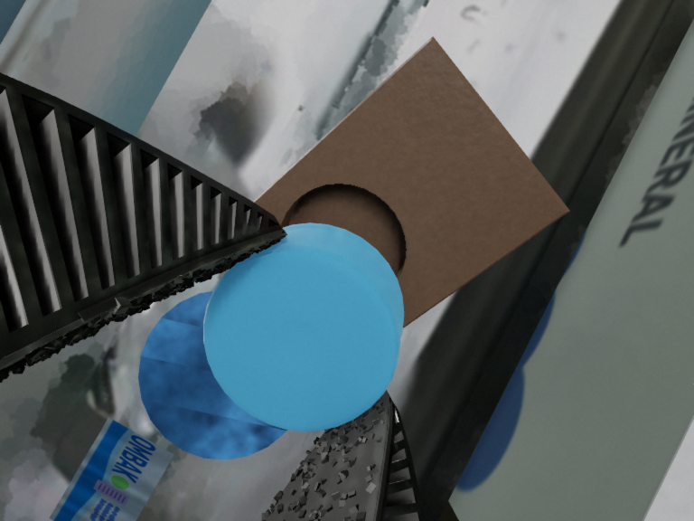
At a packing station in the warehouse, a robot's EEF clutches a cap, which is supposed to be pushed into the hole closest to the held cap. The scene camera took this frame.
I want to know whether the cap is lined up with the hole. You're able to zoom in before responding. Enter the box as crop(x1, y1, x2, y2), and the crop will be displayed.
crop(110, 151, 480, 521)
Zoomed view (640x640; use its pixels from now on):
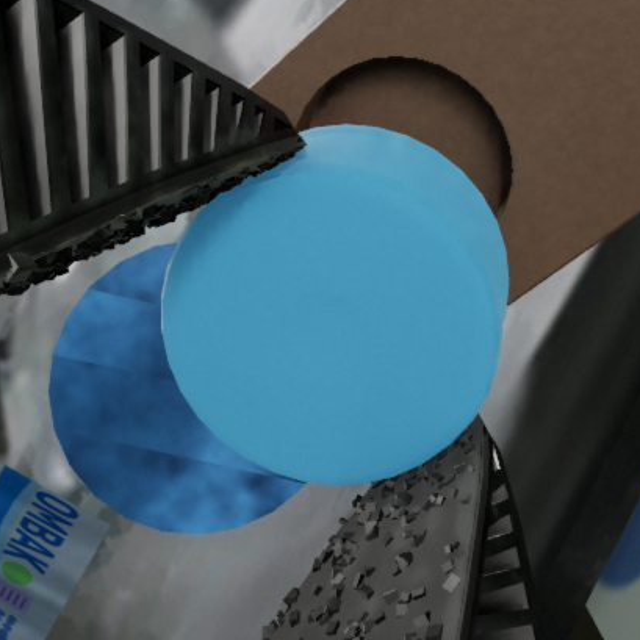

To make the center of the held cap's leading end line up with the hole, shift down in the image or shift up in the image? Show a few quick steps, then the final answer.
Leading end at (353, 276), hole at (399, 168)
Gap along the axis ≈ 51.0 mm
Pushed straight in, it lands at (428, 150)
Its miss has a component of 19.3 px up in the image
Scale that way ≈ 5.93 px/mm
Offset = 19.3 / 5.93 = 3.3 mm
=> down

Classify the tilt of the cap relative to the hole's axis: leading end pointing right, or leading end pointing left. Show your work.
Leading end at (353, 276)
10 mm back along its center line: (336, 312)
If it were straight, that would be at (329, 316)
The difference has a component of 7.2 px right
At about 9.89 px/mm, that's 7.2 / 9.89 = 0.7 mm
Its rear end leans asin(0.7 / 10) = 4° that way, so its leading end points left
=> left
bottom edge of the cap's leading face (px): (355, 414)
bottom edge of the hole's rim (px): (399, 272)
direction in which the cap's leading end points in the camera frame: [0.11, -0.26, 0.96]
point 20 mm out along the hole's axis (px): (372, 208)
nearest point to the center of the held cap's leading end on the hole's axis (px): (311, 300)
